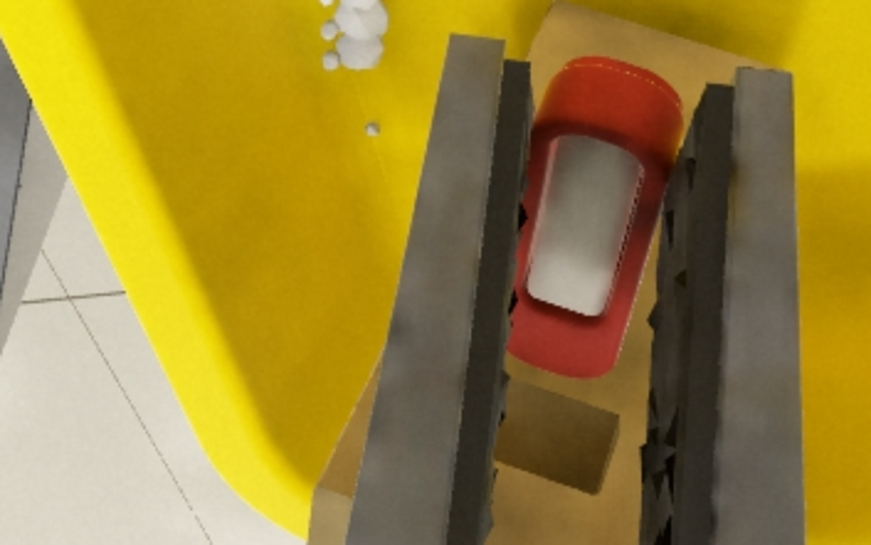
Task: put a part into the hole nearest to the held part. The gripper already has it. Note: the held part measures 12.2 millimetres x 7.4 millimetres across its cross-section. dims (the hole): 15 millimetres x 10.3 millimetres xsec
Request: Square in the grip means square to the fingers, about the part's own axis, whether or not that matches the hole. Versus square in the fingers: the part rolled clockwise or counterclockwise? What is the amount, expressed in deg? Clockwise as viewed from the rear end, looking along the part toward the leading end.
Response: 12° clockwise
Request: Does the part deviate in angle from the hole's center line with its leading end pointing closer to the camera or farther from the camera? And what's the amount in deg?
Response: 9° farther
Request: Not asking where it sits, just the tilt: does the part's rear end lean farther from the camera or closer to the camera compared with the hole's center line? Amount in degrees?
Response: 9° closer
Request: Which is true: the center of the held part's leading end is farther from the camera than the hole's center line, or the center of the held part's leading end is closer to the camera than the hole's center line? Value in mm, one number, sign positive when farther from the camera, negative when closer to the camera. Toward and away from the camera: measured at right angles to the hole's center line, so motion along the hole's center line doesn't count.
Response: +1.8
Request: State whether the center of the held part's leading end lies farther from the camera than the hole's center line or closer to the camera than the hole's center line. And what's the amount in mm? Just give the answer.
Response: 1.8 mm farther
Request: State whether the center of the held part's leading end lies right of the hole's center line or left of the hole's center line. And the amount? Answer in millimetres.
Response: 0.5 mm left
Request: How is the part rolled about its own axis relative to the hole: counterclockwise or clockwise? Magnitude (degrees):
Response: 2° counterclockwise
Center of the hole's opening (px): [540, 431]
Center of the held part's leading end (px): [557, 341]
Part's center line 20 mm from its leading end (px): [584, 224]
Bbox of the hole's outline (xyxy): [452, 368, 625, 497]
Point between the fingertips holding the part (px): [604, 130]
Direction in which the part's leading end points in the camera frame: [-0.10, 0.64, 0.76]
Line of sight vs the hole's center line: 37°
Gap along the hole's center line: 11.8 mm
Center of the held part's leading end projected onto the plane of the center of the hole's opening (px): [538, 415]
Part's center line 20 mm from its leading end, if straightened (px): [592, 198]
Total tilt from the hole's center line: 9°
